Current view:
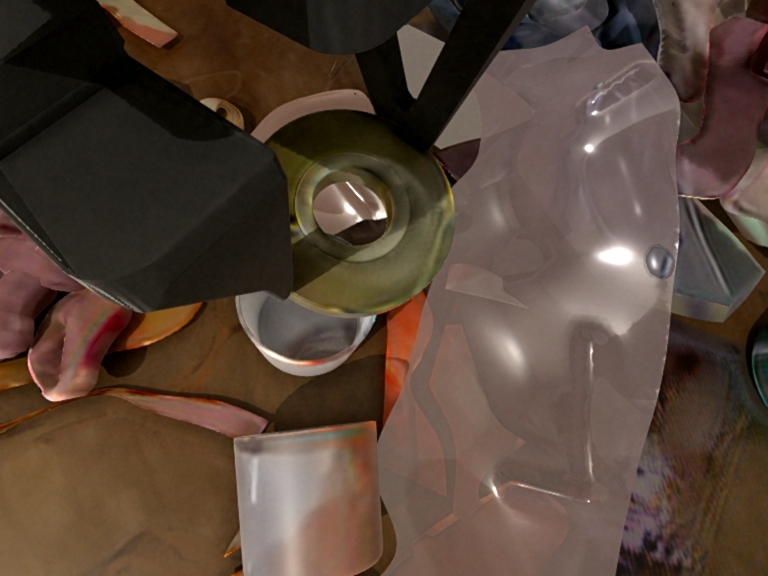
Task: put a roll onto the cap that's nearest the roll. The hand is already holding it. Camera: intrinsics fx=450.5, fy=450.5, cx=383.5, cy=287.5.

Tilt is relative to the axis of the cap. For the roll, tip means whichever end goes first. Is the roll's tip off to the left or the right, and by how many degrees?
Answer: The left, 4°
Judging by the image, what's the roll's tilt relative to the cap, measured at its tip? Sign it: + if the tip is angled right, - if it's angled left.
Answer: -4°
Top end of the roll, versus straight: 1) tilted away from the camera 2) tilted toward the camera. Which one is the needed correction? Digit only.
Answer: 1
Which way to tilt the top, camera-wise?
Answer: Away from the camera.
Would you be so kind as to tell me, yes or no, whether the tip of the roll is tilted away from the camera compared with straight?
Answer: Yes
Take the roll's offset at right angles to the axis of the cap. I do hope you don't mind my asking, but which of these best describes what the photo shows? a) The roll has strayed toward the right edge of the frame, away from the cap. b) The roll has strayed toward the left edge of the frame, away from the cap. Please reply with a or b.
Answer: a
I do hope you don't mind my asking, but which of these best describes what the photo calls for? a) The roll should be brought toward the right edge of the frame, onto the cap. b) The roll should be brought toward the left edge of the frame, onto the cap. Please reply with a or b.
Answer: b
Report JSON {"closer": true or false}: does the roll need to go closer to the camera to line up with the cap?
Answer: {"closer": true}
